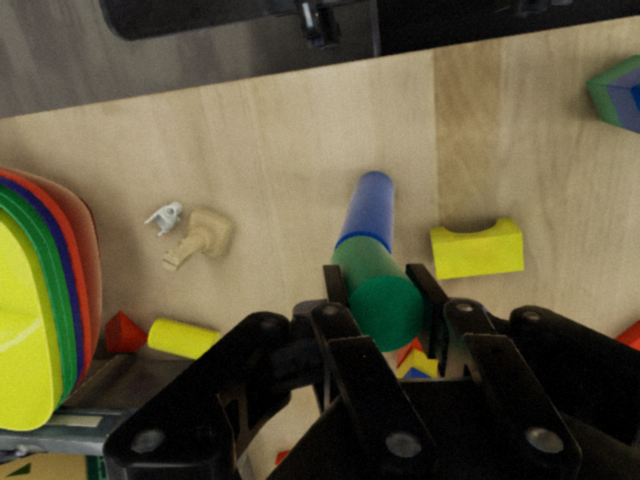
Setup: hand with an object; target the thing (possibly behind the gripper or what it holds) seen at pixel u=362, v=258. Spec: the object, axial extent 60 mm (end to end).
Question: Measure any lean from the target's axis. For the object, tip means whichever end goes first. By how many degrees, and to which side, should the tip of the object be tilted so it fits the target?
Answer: 12° to the right
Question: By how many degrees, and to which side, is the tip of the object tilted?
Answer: 12° to the left
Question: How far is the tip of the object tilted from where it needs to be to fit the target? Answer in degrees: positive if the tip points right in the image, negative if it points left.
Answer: -12°
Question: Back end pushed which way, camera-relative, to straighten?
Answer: Away from the camera.
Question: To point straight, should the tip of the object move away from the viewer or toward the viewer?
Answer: toward
